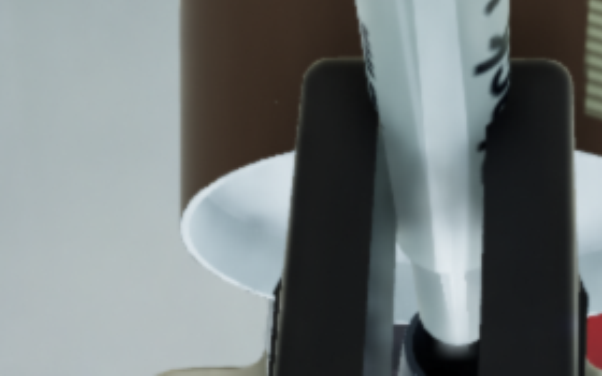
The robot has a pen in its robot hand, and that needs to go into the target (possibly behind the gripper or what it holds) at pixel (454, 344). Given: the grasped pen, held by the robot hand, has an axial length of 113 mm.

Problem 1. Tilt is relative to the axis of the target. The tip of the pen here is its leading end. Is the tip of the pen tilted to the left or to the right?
The tip is tilted to the right.
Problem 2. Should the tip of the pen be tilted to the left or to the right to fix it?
The tip should be tilted to the left.
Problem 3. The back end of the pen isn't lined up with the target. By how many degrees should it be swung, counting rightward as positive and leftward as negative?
+5.4°
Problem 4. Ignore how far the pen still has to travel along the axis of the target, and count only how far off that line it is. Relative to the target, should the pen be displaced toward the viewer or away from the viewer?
Away from the viewer
